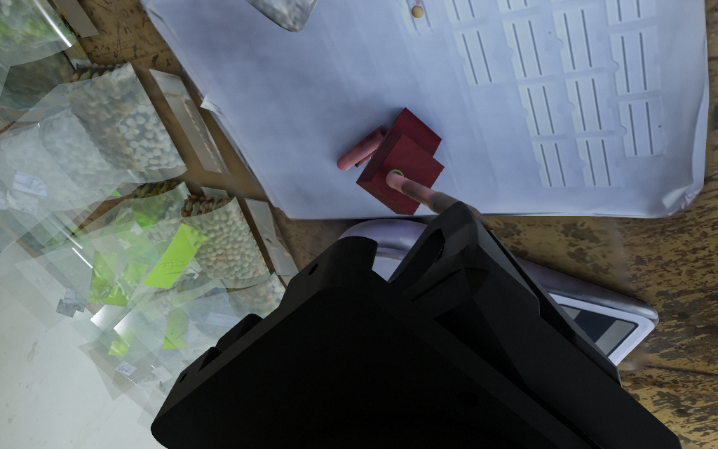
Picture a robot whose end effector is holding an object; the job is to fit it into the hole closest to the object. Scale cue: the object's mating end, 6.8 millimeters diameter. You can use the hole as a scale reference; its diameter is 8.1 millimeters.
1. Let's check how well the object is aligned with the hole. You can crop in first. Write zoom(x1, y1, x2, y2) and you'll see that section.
zoom(360, 130, 460, 230)
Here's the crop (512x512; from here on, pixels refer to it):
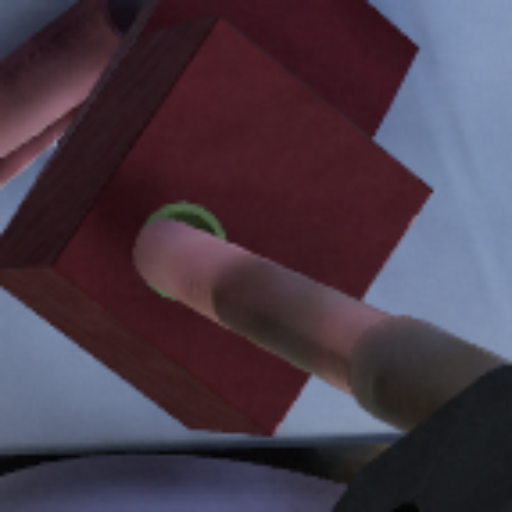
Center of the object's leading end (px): [163, 251]
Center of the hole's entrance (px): [182, 251]
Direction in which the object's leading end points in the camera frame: [-0.19, -0.20, 0.96]
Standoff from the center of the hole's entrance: 3.0 mm
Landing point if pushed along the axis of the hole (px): [152, 252]
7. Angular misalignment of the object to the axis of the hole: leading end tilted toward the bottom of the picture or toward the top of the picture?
Up
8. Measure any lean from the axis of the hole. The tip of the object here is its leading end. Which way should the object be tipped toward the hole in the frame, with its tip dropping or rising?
dropping
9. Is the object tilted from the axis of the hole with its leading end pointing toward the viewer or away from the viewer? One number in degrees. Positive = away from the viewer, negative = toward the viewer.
8
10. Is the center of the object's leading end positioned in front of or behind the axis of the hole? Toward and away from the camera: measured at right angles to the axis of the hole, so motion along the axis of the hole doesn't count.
In front
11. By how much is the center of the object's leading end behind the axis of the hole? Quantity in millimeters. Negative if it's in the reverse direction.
-3.2
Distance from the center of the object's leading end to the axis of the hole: 3.2 mm
